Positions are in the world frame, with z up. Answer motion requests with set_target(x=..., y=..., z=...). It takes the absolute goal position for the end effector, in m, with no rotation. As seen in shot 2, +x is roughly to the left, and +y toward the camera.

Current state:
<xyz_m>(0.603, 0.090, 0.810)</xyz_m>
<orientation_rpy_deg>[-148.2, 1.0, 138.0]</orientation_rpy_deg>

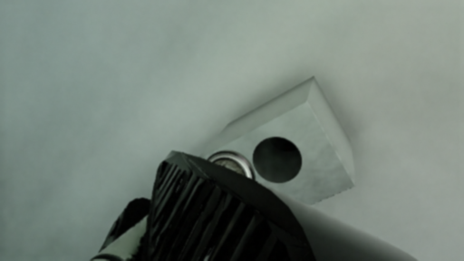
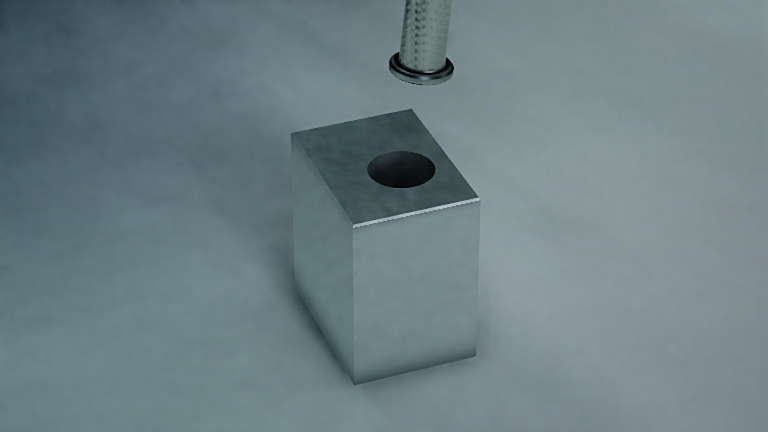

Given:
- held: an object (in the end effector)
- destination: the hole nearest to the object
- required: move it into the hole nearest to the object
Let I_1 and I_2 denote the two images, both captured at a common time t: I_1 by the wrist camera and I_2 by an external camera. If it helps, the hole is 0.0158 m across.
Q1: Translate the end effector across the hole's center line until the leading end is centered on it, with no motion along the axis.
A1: set_target(x=0.606, y=0.100, z=0.810)
